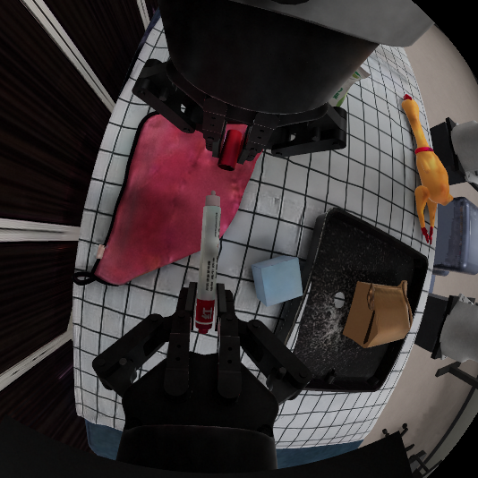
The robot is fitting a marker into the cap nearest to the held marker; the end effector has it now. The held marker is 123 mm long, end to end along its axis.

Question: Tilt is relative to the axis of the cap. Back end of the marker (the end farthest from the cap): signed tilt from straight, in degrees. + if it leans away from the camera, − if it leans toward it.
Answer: -5°
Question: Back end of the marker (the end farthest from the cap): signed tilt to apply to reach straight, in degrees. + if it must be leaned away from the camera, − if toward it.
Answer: 5°
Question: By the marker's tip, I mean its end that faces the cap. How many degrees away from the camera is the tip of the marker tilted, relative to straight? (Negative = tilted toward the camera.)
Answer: 5°
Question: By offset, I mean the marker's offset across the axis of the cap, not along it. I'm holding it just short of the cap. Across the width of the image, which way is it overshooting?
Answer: To the left.
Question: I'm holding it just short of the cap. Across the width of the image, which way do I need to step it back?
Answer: To the right.
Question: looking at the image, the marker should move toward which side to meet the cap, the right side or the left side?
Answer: the right side
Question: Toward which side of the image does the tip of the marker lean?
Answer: Left
